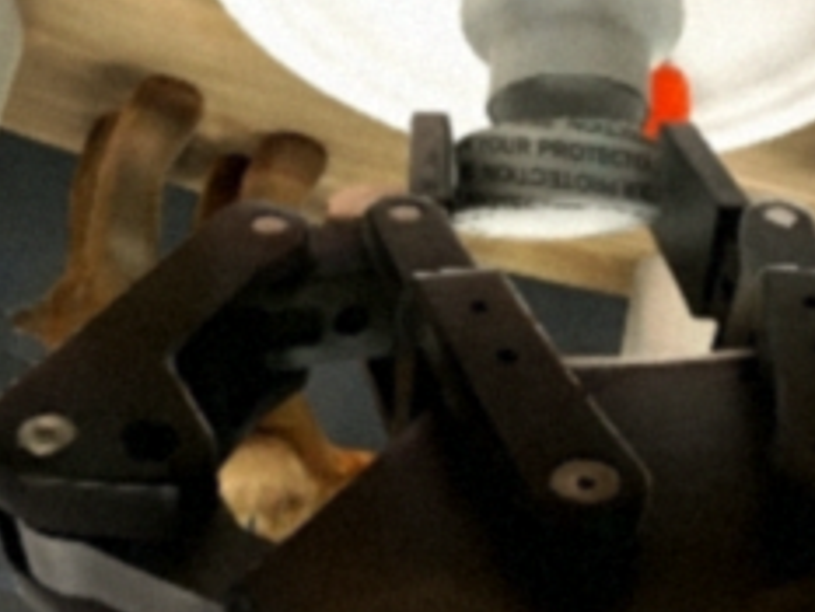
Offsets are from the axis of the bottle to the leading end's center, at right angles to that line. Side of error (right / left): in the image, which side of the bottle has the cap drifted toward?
Left
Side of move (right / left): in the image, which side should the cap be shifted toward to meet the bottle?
Right
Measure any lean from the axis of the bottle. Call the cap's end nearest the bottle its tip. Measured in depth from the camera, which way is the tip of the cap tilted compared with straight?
Toward the camera
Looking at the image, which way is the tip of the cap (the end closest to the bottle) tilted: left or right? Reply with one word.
left
